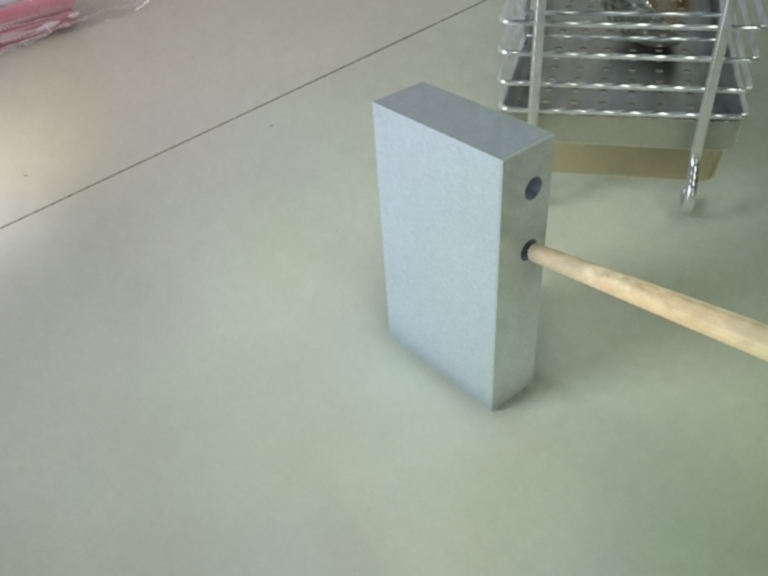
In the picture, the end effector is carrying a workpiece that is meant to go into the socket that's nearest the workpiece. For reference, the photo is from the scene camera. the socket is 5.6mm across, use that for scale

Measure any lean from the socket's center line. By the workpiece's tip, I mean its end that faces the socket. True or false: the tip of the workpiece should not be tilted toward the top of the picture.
False
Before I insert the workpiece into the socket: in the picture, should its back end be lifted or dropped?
Dropped
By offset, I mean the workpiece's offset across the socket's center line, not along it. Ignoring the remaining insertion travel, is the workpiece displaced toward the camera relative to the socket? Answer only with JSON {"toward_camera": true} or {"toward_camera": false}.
{"toward_camera": true}
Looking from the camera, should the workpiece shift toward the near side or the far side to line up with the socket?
Far side
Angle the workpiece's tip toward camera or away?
toward
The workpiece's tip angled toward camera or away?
away
